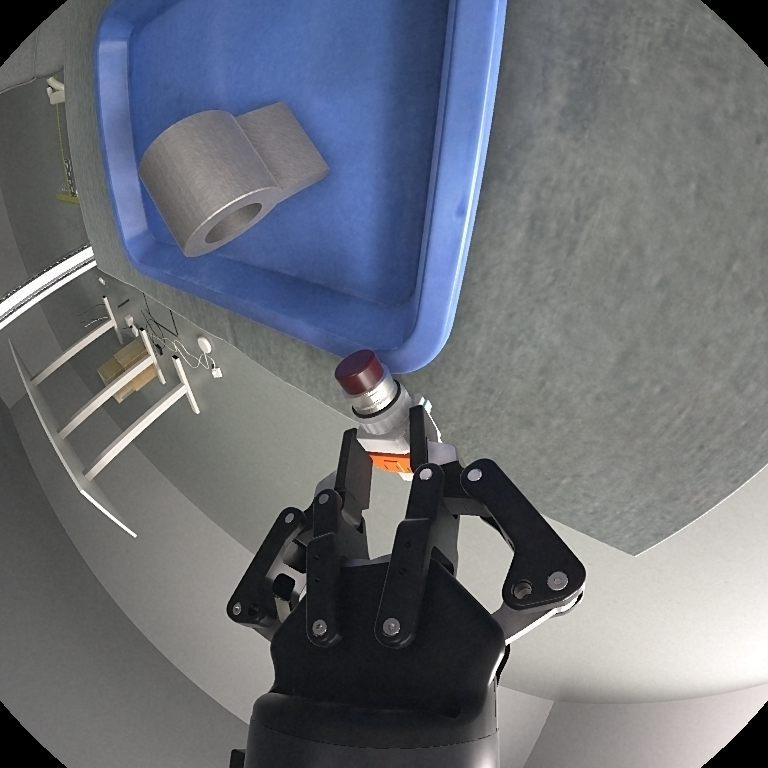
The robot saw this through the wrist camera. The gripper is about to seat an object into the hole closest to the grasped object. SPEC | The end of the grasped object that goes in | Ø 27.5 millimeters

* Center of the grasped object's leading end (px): (352, 362)
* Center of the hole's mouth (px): (233, 223)
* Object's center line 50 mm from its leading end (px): (401, 435)
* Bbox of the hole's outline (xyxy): [204, 203, 261, 243]
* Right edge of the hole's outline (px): (261, 204)
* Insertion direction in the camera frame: [-0.51, -0.79, -0.34]
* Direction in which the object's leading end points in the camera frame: [-0.46, -0.73, -0.51]
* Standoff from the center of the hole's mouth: 81.9 mm
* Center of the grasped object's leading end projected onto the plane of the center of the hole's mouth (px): (253, 208)
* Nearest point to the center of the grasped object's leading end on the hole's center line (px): (332, 374)

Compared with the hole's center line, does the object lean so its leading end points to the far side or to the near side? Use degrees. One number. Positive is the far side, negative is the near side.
-11

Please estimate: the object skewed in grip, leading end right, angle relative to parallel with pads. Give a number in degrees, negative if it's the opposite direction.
-1

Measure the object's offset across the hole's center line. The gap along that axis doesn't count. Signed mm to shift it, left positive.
10.5 mm

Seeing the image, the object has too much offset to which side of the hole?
The right
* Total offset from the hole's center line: 10.8 mm
